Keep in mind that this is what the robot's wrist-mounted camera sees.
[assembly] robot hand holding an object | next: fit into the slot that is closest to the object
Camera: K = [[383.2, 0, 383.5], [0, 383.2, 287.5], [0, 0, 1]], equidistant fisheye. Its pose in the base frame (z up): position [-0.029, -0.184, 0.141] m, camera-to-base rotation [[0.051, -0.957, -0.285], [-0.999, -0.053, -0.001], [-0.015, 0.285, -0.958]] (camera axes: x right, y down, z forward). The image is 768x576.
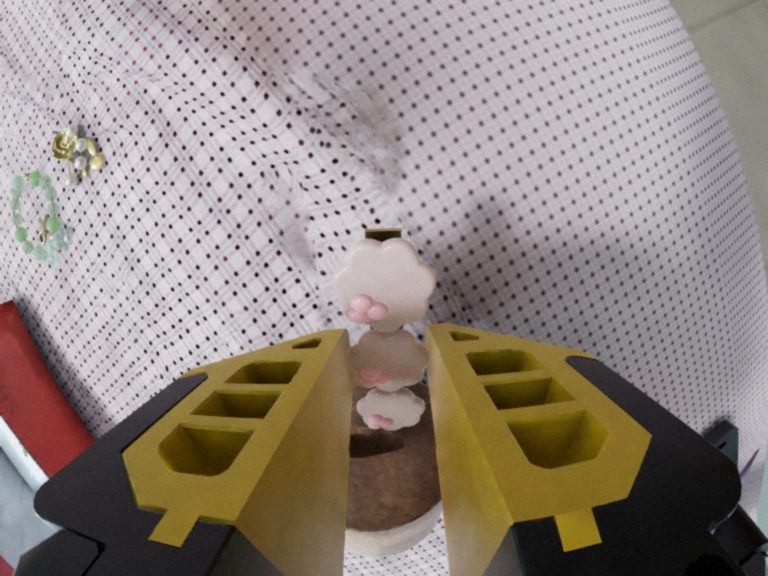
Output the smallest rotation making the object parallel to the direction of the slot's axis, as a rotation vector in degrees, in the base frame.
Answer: [0, 0, 0]
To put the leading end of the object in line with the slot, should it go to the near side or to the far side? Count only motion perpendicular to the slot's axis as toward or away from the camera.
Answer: near side
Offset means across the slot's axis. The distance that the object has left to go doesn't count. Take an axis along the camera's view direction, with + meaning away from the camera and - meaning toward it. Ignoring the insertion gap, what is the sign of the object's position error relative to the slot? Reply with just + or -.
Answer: +
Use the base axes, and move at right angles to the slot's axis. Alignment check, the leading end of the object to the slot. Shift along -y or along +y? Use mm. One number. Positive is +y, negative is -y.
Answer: 7.2
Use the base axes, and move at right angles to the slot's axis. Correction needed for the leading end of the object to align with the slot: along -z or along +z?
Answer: +z
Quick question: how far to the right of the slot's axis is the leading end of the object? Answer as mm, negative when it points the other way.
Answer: 7.6
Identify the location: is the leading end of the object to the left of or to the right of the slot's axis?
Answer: right
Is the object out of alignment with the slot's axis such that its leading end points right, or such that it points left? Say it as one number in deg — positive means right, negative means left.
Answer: 0.2
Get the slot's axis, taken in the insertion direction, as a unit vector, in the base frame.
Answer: [-0.90, -0.08, -0.43]
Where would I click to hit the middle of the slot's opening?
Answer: (368, 442)
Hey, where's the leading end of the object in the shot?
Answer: (392, 427)
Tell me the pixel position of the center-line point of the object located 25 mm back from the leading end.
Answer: (389, 383)
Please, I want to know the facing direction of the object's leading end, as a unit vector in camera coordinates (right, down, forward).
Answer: [0.04, 0.74, 0.67]
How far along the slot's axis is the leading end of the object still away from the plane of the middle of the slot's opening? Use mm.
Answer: 2.7 mm
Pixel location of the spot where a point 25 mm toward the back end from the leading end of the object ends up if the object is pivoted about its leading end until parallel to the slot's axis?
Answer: (390, 383)
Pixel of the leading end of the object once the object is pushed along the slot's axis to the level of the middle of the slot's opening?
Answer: (392, 431)
